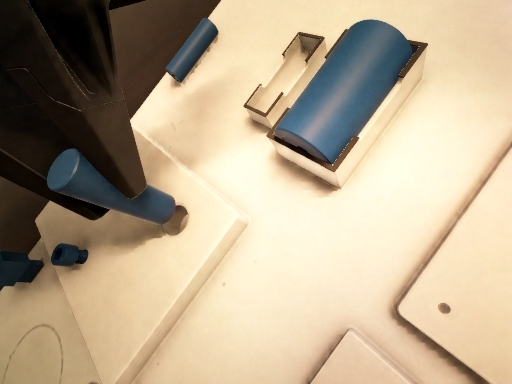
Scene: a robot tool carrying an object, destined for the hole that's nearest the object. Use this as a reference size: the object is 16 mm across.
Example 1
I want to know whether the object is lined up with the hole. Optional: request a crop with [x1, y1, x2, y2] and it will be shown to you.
[40, 100, 230, 290]
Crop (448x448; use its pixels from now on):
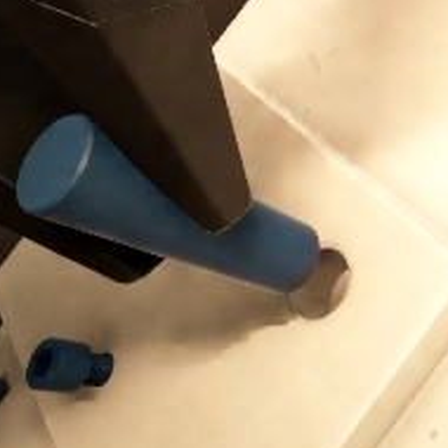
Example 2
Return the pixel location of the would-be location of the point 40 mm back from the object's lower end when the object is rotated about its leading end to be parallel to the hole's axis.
[108, 187]
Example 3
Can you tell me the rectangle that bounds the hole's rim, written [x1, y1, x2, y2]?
[291, 248, 348, 319]
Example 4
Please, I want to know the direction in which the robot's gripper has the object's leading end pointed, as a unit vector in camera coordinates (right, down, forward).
[0.41, 0.34, 0.84]
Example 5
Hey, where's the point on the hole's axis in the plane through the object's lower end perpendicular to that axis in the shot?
[281, 269]
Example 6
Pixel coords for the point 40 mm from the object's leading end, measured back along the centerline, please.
[111, 185]
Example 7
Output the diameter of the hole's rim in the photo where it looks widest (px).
74 px
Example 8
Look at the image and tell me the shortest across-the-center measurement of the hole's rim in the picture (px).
53 px
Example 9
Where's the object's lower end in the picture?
[291, 258]
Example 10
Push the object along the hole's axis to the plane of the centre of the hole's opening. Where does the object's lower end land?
[328, 272]
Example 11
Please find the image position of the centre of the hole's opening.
[319, 283]
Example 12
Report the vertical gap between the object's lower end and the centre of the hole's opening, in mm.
12 mm
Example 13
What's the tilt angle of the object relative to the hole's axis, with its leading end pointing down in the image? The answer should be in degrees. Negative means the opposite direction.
0.7
